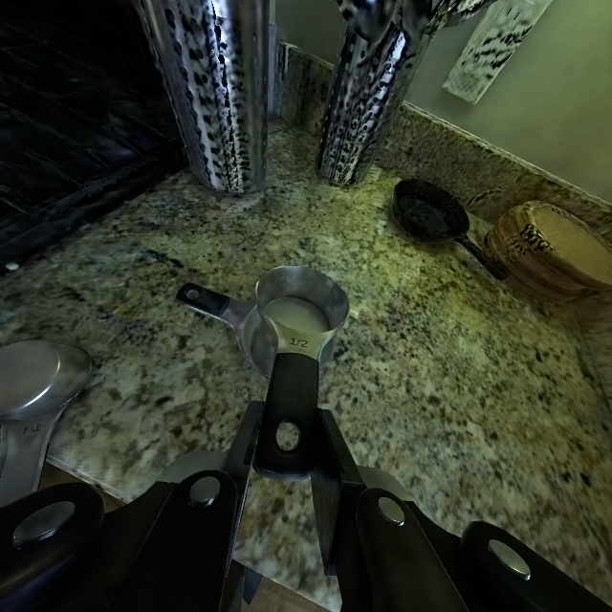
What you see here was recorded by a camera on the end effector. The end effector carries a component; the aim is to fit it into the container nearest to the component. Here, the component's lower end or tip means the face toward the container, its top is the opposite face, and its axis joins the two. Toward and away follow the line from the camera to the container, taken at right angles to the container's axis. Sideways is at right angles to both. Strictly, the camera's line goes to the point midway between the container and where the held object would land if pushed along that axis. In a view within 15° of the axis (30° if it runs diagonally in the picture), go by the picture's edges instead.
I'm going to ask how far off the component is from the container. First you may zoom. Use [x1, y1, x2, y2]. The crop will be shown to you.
[220, 250, 380, 410]
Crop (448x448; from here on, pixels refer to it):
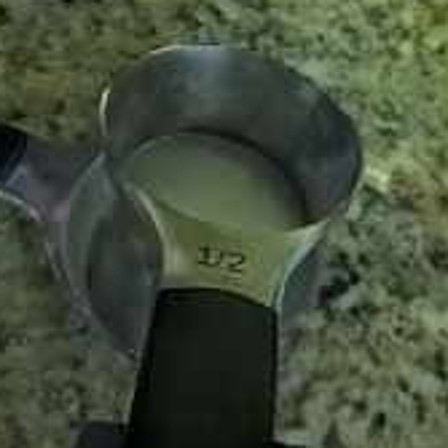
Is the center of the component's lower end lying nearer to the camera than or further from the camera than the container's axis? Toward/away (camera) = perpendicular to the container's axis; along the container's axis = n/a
further
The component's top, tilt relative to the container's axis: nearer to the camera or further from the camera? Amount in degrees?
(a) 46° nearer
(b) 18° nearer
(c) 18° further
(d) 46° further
c
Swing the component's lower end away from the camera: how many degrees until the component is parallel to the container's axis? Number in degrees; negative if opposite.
18
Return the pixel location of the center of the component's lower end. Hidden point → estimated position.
[211, 203]
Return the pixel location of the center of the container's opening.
[199, 232]
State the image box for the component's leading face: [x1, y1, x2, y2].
[106, 131, 309, 296]
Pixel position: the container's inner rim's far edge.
[245, 132]
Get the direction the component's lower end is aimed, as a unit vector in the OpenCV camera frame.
[-0.25, 0.67, 0.70]
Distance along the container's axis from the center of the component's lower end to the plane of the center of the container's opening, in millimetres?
Hard to tell at this size: probably 4 to 22 mm. A closer look would settle it.
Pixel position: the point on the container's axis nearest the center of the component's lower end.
[204, 220]
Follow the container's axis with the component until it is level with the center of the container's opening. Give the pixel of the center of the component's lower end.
[206, 215]
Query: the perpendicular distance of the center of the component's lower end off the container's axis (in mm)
6.4 mm
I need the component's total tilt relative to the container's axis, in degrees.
18°
